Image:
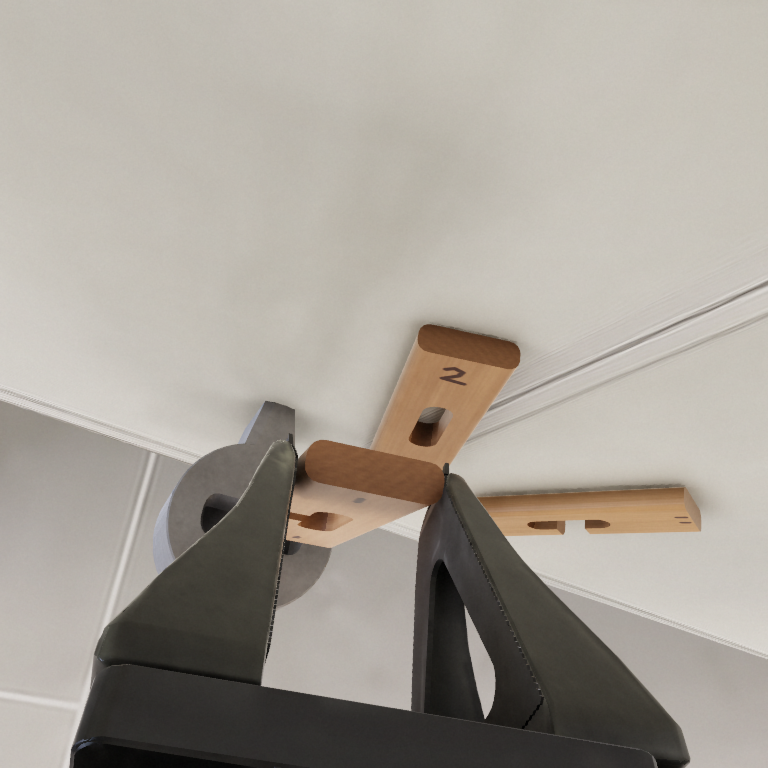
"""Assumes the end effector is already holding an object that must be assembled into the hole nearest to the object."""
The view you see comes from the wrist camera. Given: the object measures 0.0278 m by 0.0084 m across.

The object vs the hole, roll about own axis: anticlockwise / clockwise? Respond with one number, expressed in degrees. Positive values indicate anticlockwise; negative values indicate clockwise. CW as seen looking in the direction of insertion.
2.6
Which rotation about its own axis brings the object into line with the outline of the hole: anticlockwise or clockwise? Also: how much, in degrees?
clockwise, 2.6°
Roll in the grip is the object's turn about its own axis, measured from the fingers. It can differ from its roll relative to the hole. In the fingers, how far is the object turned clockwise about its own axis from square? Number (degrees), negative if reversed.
0.3
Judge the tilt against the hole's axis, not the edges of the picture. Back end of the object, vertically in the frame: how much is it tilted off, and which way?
7.2°, down
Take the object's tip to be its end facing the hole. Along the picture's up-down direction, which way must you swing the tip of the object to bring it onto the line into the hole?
Downward
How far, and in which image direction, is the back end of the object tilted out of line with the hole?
6.3° to the left
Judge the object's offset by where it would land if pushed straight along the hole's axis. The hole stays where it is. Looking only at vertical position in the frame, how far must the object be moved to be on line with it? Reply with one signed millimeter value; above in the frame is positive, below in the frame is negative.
+5.0 mm
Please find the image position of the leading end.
(294,526)
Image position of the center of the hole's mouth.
(253,524)
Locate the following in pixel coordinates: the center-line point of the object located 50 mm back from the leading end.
(330,502)
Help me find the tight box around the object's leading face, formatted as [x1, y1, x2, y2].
[247, 505, 340, 547]
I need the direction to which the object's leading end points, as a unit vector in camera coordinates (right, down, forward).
[-0.27, 0.27, 0.93]
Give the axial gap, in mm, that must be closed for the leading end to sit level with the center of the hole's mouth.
21.4 mm
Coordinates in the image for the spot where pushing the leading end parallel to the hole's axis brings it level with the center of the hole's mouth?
(274,542)
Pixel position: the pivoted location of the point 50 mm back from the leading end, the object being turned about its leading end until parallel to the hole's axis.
(353,479)
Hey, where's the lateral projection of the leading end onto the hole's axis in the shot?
(271,507)
